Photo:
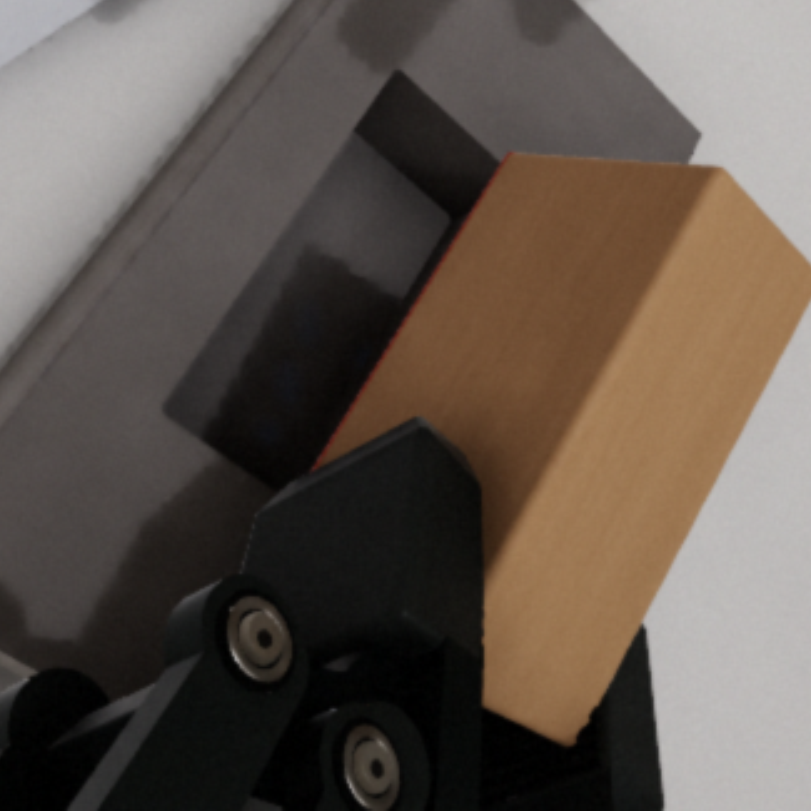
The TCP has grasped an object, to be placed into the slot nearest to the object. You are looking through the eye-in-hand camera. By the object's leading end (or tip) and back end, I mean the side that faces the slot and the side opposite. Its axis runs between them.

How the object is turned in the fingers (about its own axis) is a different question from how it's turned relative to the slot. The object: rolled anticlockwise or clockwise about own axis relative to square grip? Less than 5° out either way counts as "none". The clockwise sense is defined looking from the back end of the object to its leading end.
anticlockwise
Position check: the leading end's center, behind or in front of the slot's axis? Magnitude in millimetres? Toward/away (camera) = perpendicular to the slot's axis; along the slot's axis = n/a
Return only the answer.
in front, 4.6 mm
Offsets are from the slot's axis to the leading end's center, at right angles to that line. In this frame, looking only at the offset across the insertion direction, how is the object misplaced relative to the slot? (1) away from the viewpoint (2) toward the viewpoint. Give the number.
2
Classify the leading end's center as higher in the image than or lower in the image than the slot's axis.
lower
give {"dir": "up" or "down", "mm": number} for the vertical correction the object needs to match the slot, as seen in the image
{"dir": "up", "mm": 12.5}
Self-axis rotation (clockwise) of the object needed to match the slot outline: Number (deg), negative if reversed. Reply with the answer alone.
6
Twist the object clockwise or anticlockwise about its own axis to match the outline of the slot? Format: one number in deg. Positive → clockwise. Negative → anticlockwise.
6
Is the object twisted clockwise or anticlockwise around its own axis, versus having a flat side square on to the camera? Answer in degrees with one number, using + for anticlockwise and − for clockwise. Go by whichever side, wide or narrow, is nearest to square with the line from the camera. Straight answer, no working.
-13
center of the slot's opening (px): (365, 284)
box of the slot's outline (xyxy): [157, 66, 526, 529]
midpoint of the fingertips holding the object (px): (466, 524)
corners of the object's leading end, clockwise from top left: (506, 148), (608, 243), (390, 620), (257, 551)
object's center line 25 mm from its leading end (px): (613, 444)
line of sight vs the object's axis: 35°
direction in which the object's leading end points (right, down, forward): [-0.60, -0.15, 0.79]
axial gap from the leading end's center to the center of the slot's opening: 18.0 mm
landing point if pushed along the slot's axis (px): (362, 401)
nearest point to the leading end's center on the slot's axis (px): (449, 252)
